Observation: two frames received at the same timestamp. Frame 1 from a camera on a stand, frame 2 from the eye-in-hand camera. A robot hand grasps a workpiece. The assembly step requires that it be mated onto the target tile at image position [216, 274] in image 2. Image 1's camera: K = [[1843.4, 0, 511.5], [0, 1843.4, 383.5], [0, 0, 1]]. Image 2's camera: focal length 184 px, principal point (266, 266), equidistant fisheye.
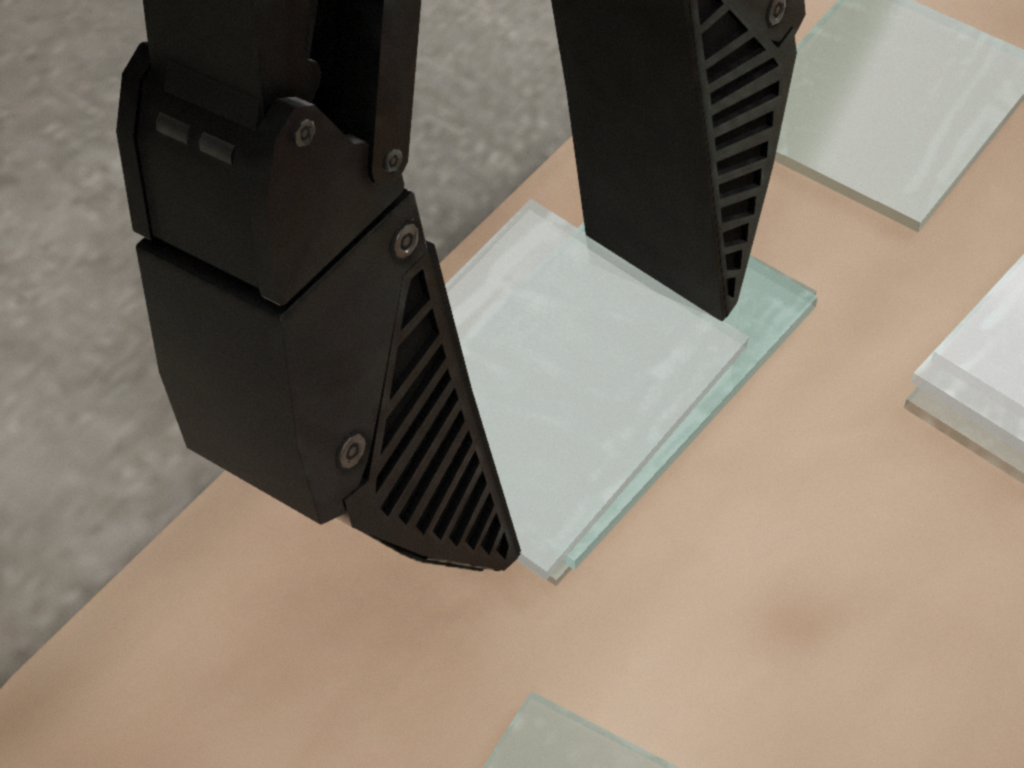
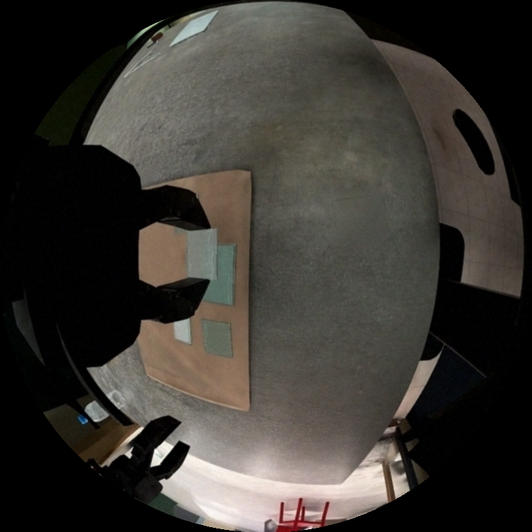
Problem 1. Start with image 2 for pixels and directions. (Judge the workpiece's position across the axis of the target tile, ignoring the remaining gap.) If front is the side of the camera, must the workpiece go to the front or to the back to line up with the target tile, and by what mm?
To the front, 1.9 mm.
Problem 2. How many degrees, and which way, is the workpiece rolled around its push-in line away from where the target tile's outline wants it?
2° counterclockwise.
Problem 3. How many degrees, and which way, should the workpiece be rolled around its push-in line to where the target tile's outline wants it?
2° clockwise.
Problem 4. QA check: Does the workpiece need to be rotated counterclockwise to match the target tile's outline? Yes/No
No
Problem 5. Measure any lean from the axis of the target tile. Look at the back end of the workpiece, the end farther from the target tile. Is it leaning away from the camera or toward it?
Away
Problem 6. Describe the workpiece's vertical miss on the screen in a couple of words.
Too far up
